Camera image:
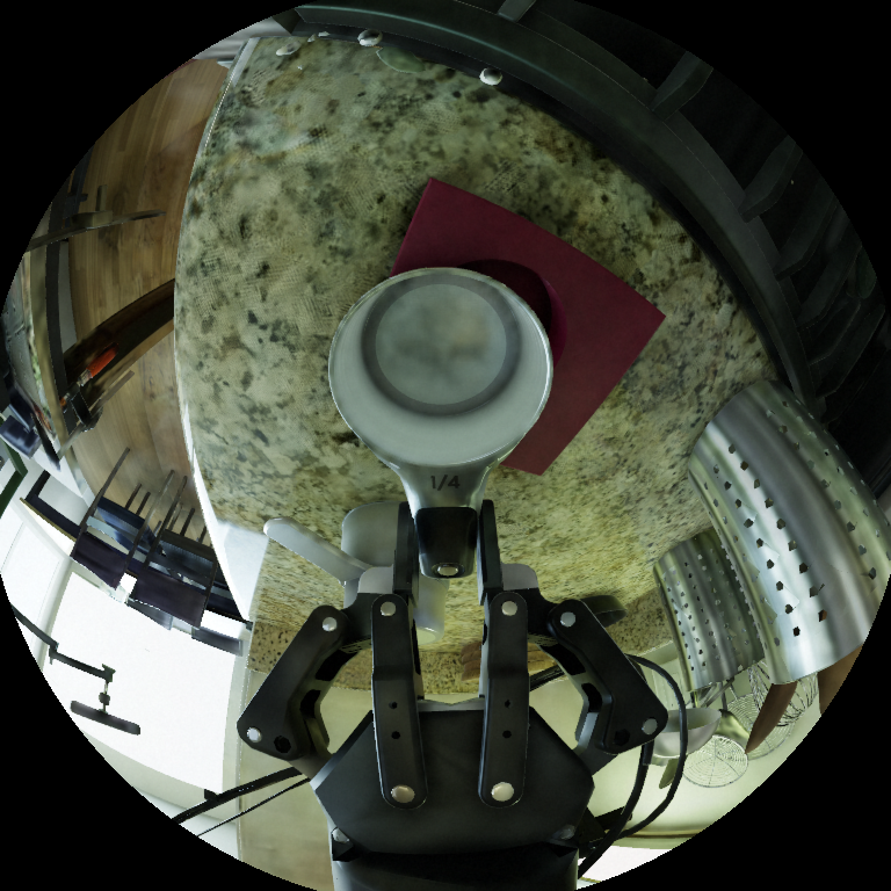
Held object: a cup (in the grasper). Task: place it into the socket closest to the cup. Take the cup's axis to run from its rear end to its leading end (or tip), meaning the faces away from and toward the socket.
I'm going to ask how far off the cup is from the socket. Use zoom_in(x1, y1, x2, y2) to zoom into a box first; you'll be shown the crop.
zoom_in(190, 30, 670, 510)
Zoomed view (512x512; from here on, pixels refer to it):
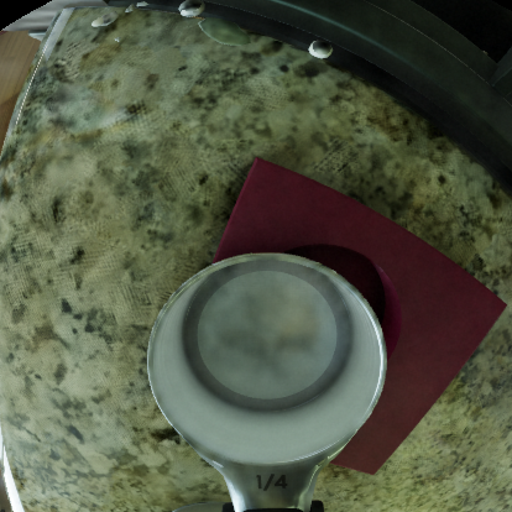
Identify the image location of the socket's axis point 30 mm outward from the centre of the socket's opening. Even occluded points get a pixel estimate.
(337, 376)
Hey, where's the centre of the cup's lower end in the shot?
(267, 338)
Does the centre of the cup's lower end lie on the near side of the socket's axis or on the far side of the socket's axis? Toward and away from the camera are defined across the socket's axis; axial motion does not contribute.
Near side
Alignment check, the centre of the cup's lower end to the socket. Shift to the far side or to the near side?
Far side
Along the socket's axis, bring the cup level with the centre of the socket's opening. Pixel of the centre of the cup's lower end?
(266, 328)
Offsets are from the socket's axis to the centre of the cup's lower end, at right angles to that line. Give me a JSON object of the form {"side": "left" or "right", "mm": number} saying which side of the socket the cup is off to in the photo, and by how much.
{"side": "left", "mm": 17.0}
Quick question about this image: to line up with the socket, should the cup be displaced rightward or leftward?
It should be displaced rightward.
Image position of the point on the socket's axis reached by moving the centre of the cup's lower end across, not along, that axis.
(323, 339)
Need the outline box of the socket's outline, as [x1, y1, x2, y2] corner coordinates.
[232, 244, 401, 398]
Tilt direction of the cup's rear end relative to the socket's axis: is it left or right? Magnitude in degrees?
0 degrees
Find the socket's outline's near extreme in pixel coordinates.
(304, 245)
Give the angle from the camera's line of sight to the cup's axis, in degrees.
21 degrees
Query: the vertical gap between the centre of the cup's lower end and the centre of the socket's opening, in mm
8.0 mm
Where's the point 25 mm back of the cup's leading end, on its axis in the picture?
(267, 376)
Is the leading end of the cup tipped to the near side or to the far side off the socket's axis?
Far side
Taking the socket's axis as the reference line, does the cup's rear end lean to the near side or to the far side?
Near side
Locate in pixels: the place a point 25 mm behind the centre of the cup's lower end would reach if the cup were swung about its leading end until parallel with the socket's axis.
(269, 382)
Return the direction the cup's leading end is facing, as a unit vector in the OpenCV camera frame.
[-0.01, -0.63, 0.78]
